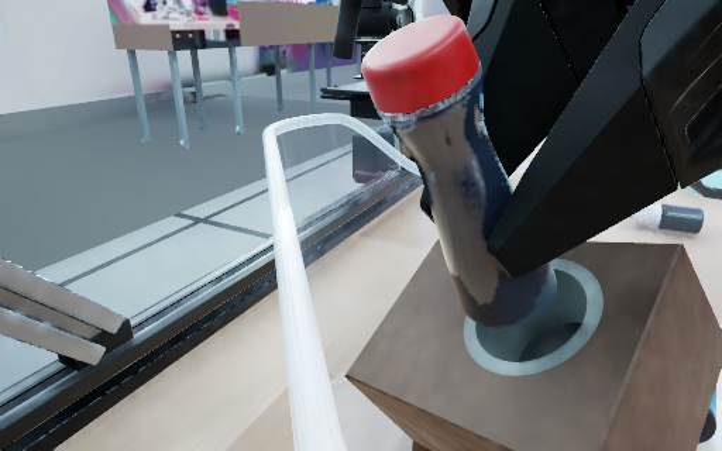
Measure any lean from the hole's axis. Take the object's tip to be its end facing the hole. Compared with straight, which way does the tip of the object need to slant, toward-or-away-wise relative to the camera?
Toward the camera
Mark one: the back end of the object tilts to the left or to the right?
right
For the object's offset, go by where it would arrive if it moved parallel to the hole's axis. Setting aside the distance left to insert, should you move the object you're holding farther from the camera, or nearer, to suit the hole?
Nearer
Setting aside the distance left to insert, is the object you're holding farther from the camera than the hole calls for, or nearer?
Farther
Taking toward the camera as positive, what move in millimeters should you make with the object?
2.2 mm
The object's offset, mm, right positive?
-1.0 mm
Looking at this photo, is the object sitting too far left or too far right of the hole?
It's sitting too far left.
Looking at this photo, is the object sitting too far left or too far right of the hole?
It's sitting too far left.
